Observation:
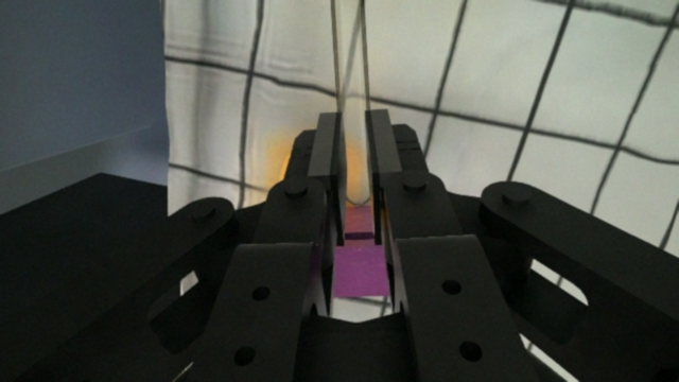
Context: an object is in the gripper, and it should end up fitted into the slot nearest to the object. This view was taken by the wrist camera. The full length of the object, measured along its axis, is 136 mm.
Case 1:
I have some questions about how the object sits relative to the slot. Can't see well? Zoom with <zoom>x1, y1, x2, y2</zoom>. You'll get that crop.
<zoom>220, 70, 420, 270</zoom>
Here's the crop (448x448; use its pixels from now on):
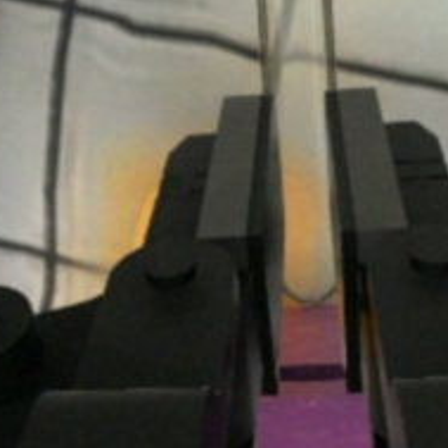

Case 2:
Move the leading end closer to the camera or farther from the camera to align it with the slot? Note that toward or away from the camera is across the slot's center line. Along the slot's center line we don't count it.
farther

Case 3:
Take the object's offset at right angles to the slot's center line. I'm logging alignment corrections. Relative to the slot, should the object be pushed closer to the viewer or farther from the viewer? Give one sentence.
It should be pushed farther from the viewer.

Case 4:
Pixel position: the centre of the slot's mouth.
(314, 372)

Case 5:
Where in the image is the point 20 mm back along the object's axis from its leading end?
(304, 178)

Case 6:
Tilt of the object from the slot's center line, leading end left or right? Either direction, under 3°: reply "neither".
neither

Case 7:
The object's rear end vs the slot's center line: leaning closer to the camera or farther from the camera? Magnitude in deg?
5° closer

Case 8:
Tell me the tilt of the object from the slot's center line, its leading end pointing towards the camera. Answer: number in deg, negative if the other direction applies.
-5

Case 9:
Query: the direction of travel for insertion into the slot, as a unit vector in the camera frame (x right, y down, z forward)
[0.06, 0.95, 0.32]

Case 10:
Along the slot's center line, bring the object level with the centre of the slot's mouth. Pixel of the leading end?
(315, 387)

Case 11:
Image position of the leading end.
(311, 303)

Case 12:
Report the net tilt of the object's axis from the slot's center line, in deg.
5
